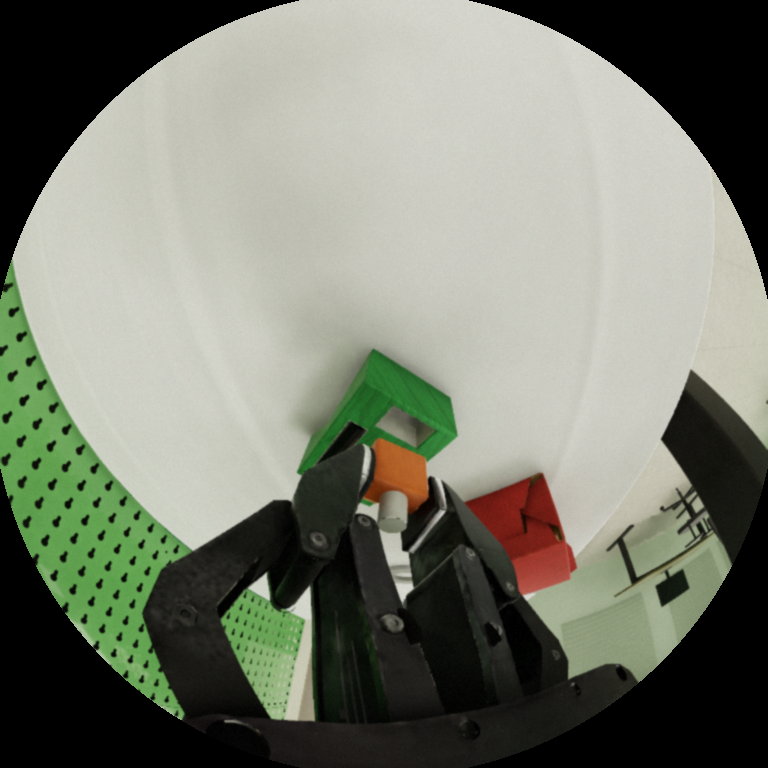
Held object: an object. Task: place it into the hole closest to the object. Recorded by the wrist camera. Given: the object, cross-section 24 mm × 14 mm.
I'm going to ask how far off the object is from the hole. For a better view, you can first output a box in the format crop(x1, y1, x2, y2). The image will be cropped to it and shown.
crop(260, 350, 500, 590)
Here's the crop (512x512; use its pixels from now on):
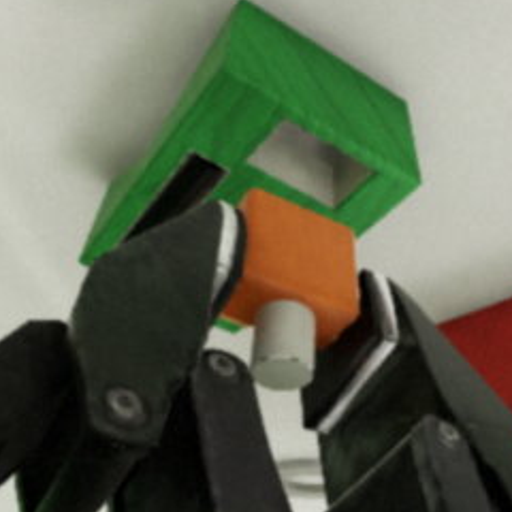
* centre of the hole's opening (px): [310, 168]
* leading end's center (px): [290, 226]
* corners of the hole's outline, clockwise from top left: [284, 118], [377, 172], [333, 211], [244, 163]
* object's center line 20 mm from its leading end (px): [286, 300]
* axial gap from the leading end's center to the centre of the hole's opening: 22.2 mm
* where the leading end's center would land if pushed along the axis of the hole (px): [295, 155]
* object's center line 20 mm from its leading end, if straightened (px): [284, 308]
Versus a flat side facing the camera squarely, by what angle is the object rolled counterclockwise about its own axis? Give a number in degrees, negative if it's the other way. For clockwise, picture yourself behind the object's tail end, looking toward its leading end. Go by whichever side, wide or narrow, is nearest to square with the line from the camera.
-26
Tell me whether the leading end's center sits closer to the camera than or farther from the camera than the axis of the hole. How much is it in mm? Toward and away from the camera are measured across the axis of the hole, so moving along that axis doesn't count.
3.9 mm closer
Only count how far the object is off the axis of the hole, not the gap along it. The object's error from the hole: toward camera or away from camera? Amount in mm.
Toward camera, 3.9 mm.
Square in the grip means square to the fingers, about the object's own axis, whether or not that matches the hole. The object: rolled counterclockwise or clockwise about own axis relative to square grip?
counterclockwise
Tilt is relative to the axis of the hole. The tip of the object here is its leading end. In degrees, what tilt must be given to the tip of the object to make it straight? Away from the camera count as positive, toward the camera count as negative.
-6°
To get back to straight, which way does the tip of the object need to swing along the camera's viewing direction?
Toward the camera
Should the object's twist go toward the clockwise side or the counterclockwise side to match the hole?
clockwise
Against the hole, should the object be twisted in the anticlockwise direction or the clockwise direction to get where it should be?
clockwise
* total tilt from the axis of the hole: 6°
